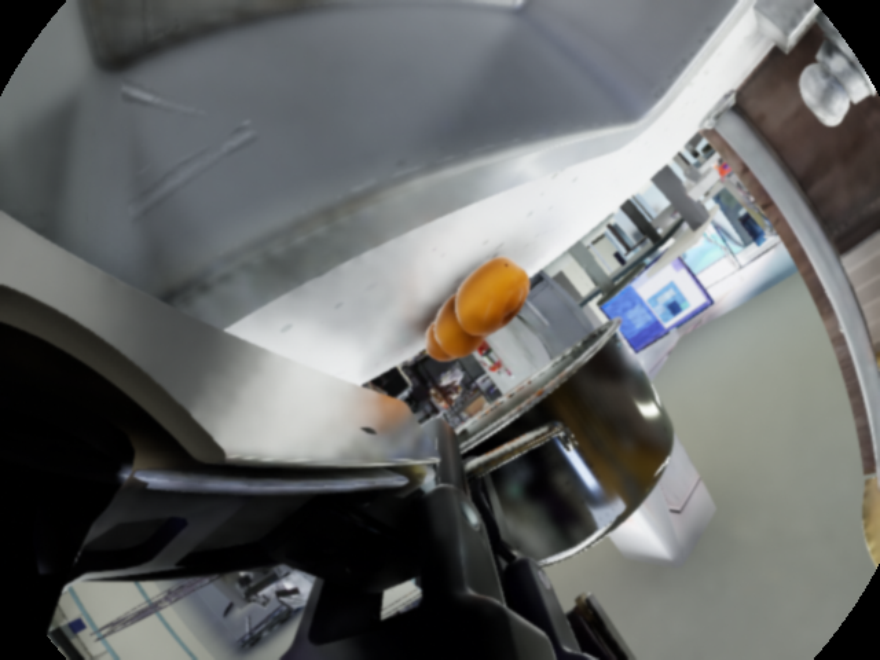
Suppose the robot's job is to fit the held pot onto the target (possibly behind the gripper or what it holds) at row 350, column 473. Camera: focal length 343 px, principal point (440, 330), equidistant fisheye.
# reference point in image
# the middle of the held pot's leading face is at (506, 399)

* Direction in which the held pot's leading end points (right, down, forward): [-0.57, -0.80, 0.22]
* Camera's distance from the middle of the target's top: 15.5 cm
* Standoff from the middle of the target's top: 28.3 mm
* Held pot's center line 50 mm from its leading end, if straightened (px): (564, 475)
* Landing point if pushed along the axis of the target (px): (471, 353)
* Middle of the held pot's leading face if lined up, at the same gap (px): (511, 399)
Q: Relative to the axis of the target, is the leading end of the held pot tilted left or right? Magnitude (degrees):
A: Right, 2°
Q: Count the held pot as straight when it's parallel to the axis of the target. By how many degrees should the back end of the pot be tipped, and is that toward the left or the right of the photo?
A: 2°, toward the right.
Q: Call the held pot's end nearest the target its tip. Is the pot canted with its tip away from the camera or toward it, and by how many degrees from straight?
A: Tip away from the camera, 4°
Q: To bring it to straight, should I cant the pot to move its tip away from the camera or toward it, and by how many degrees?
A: Tip toward the camera, 4°
